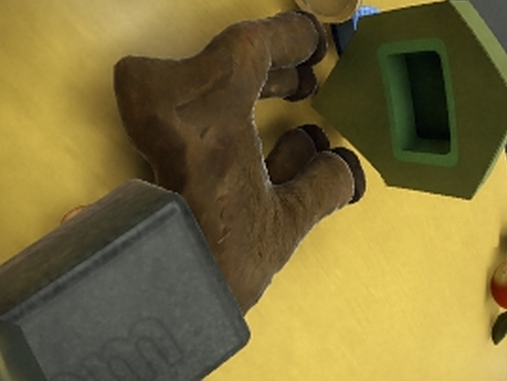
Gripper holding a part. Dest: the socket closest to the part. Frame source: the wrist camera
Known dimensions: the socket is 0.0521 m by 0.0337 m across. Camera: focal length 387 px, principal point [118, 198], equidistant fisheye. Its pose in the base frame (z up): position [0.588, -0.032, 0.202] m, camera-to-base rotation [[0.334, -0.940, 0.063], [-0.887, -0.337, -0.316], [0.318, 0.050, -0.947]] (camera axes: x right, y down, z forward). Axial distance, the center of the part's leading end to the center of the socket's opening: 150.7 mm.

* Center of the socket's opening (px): [419, 103]
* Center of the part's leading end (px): [198, 255]
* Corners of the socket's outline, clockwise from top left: [383, 55], [439, 49], [451, 155], [398, 150]
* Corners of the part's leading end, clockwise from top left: [137, 174], [185, 191], [257, 338], [205, 296]
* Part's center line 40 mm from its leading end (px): [74, 342]
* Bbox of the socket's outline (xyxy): [383, 49, 451, 155]
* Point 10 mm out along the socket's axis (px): [411, 107]
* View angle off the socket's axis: 27°
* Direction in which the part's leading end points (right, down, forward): [0.82, -0.55, 0.16]
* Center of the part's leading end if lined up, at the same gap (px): [176, 220]
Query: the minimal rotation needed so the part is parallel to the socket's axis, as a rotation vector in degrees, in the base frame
[4, 3, -13]
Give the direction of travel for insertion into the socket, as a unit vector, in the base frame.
[0.65, -0.76, 0.00]
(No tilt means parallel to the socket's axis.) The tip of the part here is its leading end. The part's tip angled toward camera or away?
toward
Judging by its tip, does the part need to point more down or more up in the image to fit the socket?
down
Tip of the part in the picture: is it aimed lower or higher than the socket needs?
higher
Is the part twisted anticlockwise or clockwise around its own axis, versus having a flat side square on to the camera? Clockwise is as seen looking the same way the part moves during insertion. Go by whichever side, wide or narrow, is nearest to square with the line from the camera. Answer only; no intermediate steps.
Clockwise
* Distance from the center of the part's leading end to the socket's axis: 12 mm
